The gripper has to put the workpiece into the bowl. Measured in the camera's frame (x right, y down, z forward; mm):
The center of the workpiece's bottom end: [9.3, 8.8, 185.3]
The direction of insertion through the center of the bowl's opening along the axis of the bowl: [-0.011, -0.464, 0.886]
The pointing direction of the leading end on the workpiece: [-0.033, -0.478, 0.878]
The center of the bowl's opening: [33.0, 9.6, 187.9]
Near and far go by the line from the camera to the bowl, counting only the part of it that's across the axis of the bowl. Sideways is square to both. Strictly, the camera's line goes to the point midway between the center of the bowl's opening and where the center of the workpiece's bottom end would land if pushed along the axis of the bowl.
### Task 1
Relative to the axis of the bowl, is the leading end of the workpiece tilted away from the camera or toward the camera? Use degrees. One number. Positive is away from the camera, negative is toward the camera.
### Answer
-1

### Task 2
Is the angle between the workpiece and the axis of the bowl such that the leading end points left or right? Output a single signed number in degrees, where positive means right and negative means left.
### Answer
-1

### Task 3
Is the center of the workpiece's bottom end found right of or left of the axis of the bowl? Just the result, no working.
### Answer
left

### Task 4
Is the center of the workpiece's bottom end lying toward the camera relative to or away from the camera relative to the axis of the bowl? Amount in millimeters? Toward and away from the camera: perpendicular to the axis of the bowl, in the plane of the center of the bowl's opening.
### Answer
toward, 7.5 mm
